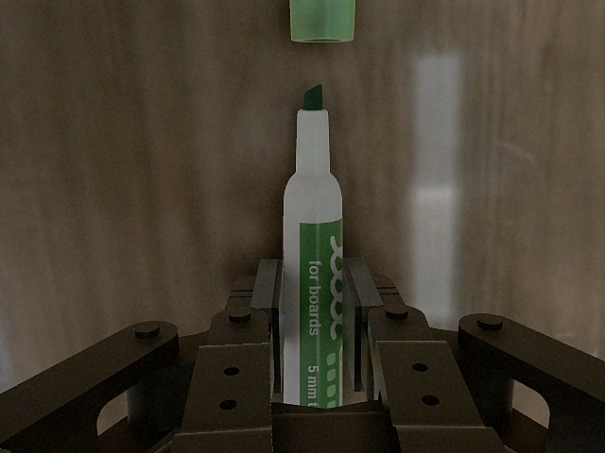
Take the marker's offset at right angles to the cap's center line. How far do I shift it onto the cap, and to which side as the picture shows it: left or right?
1.6 mm to the right
